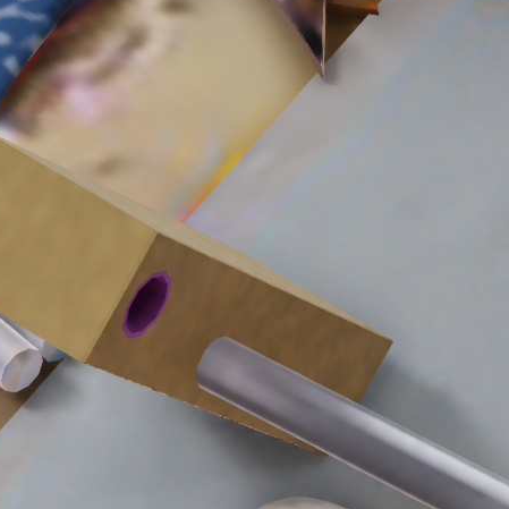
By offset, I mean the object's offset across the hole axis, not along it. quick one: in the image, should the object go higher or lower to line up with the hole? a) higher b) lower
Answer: a

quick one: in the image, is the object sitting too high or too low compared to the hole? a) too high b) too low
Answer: b

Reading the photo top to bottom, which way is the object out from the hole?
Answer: Toward the bottom

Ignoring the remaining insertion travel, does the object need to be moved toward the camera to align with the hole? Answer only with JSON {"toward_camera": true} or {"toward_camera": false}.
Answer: {"toward_camera": true}

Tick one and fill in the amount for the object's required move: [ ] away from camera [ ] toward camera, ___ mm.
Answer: Toward camera, 1 mm

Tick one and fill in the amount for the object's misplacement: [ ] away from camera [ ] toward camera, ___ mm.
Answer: Away from camera, 1 mm

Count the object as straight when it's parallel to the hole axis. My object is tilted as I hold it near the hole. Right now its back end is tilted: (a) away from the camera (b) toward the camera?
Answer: b

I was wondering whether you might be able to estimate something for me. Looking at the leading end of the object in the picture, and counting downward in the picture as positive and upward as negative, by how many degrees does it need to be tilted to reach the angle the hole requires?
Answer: -3°

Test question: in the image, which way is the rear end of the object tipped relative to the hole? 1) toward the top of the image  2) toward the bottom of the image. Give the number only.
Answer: 1

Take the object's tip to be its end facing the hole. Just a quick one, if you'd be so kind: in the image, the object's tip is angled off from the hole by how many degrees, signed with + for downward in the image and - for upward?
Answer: +3°
